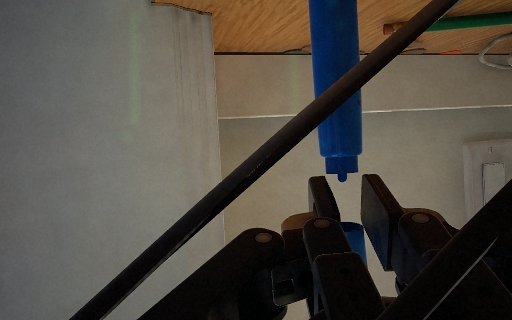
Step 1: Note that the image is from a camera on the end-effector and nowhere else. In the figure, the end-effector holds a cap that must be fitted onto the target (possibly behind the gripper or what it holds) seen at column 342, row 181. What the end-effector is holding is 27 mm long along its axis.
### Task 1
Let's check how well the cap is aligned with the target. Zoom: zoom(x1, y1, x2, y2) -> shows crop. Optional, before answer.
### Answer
zoom(310, 160, 410, 260)
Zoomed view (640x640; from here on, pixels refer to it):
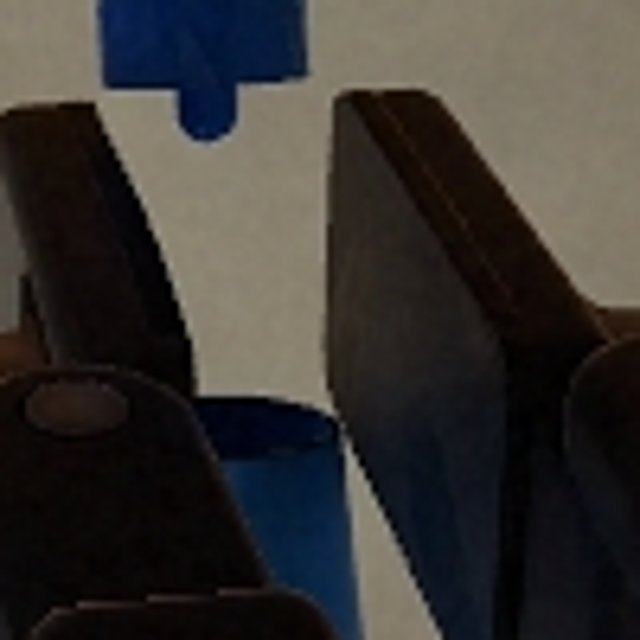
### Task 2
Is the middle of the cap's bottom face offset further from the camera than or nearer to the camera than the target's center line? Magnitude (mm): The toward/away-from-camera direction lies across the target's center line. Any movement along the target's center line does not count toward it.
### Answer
Can't tell exactly from this view: somewhere between 5 mm nearer and 13 mm further. I'd look again from closer, or from another side.
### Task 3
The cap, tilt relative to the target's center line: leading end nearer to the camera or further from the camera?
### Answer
Nearer
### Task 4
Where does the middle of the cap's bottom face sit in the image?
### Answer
[224, 423]
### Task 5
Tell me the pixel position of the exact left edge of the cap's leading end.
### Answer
[107, 423]
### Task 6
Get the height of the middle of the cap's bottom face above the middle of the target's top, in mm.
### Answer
19 mm
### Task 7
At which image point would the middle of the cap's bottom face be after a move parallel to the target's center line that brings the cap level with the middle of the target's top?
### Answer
[207, 127]
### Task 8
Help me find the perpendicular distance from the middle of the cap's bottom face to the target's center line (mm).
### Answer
8 mm
